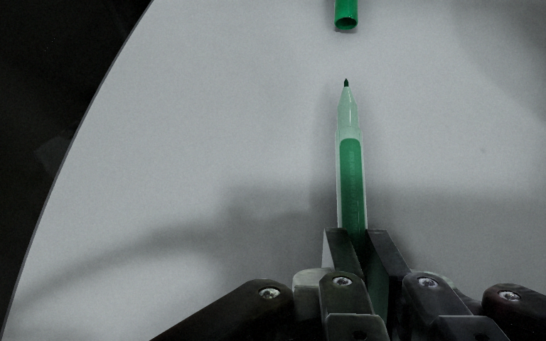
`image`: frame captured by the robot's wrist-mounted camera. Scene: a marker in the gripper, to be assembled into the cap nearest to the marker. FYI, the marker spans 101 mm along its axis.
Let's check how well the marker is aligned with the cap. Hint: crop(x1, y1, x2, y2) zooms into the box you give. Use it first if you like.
crop(250, 0, 470, 220)
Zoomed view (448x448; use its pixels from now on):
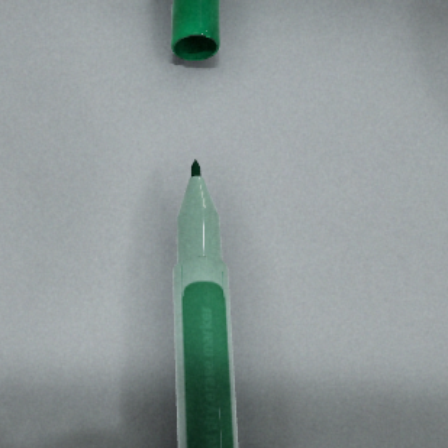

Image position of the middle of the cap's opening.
[195, 48]

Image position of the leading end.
[195, 158]

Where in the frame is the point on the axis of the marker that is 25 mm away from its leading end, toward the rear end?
[200, 269]

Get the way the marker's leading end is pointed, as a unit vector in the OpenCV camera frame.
[0.02, -0.91, 0.41]

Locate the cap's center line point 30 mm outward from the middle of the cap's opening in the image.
[195, 176]

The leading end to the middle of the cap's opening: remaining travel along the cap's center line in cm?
3.0 cm

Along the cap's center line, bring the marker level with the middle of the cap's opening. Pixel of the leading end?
[195, 28]

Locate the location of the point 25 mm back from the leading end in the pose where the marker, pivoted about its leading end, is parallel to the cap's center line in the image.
[195, 276]

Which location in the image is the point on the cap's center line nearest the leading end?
[195, 174]

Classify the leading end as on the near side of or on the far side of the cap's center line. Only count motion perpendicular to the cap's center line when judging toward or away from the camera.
Near side

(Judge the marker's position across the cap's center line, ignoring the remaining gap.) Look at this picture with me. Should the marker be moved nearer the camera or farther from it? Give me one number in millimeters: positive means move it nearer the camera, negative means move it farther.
-7 mm

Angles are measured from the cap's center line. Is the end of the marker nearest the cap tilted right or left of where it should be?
left

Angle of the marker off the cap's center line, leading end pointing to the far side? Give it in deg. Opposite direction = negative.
7.1

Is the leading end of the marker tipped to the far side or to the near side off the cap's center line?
Far side
